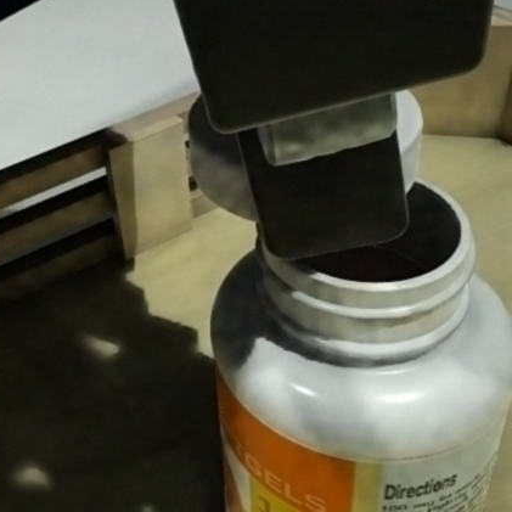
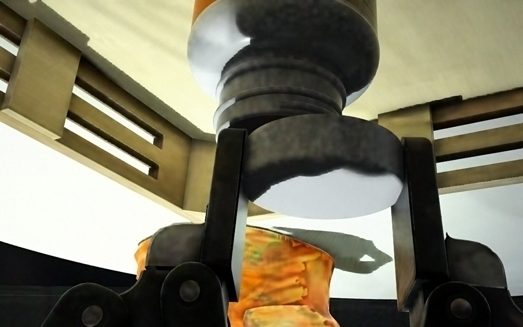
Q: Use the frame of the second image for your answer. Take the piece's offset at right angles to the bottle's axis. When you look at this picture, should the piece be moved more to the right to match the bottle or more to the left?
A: left
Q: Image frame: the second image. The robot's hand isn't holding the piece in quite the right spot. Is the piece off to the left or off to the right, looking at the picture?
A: It's off to the right.
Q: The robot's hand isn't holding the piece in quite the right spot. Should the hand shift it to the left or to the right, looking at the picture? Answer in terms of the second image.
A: It should shift it to the left.
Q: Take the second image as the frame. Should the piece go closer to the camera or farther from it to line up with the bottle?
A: Farther
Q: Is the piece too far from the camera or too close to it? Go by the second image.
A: Too close to the camera, by 8 mm.
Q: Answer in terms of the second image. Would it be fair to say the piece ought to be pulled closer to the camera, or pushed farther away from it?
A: pushed
